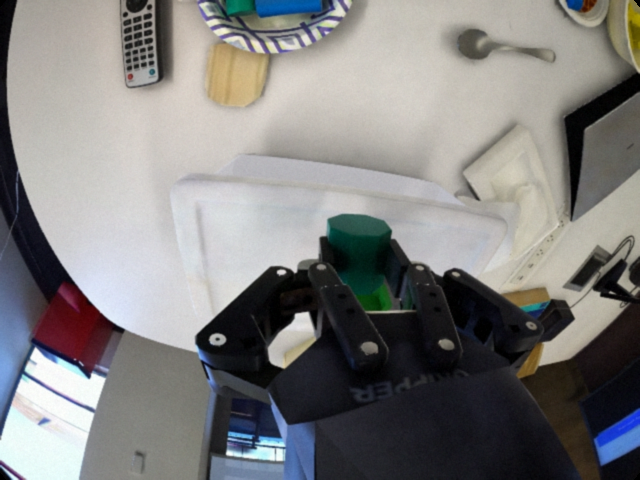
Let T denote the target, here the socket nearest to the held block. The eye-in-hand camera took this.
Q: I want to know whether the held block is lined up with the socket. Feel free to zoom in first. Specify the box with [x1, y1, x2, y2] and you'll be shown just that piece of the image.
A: [270, 220, 440, 390]
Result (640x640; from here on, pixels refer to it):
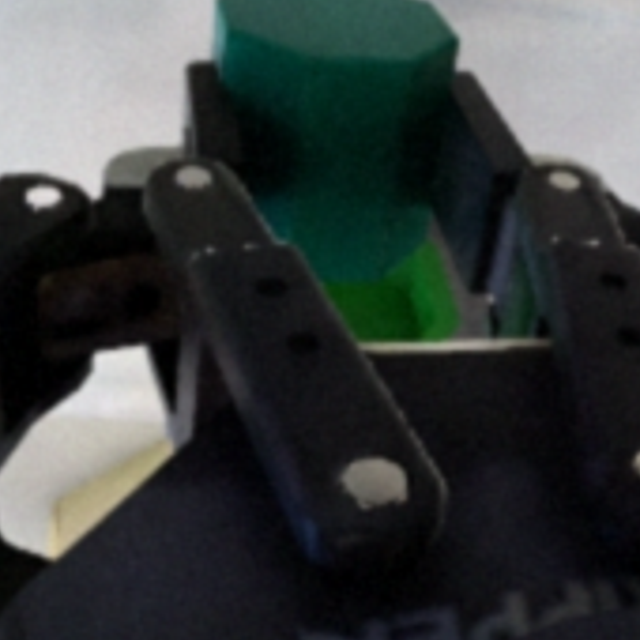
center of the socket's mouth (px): (324, 293)
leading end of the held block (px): (312, 223)
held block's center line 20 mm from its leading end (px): (324, 123)
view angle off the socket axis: 39 degrees
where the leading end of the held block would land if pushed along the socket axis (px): (307, 276)
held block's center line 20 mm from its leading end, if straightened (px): (319, 141)

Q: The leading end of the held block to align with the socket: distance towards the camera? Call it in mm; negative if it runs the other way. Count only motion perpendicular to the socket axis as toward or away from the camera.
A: 3.8

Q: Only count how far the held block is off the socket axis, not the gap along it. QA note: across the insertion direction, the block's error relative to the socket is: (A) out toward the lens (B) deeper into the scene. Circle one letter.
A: B

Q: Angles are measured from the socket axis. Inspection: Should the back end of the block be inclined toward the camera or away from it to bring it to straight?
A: The back end should be inclined 15° toward the camera.

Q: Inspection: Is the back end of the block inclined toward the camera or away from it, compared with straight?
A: The back end is inclined 15° away from the camera.
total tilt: 15 degrees
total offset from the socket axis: 5.2 mm
